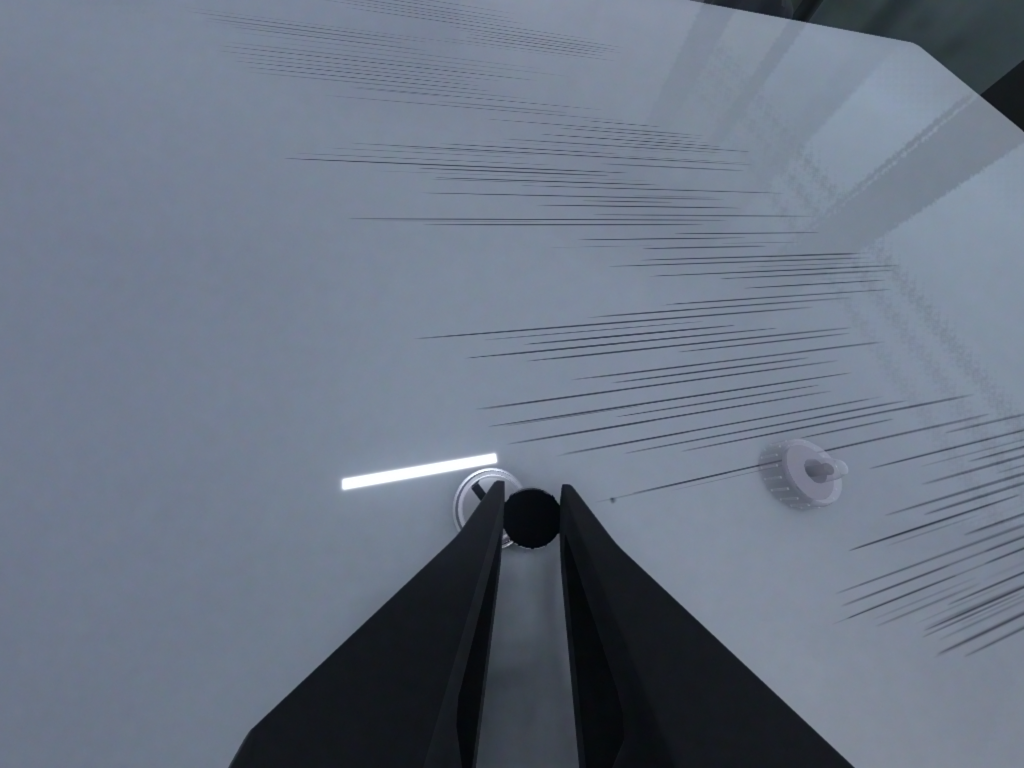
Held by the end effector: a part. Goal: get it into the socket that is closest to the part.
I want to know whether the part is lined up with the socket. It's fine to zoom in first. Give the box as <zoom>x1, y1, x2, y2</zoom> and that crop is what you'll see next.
<zoom>360, 420, 600, 660</zoom>
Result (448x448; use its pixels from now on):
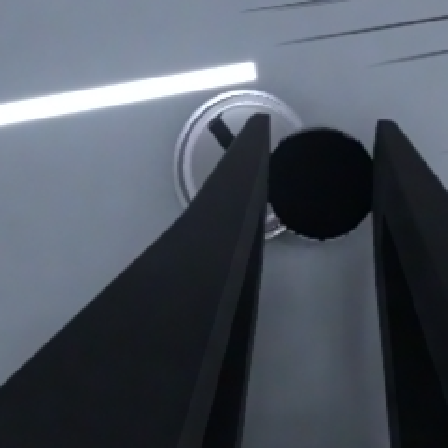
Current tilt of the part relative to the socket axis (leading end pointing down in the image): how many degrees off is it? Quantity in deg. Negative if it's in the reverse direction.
-22
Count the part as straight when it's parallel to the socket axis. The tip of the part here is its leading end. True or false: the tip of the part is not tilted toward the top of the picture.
False
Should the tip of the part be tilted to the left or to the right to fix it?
The tip should be tilted to the left.
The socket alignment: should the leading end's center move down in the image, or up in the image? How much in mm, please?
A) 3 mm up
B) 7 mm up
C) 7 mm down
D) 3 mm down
A
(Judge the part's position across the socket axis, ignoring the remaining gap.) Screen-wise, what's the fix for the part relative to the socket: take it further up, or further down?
Take it further up on the screen.
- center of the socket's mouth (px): (248, 161)
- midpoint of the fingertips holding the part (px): (321, 143)
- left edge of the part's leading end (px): (265, 173)
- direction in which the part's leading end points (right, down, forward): [0.04, 0.03, 1.00]
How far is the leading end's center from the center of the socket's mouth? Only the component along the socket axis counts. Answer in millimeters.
Hard to tell from nearly end-on: about 9 to 22 mm. A side view would settle it.
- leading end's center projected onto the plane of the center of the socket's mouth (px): (307, 178)
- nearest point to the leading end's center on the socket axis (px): (256, 159)
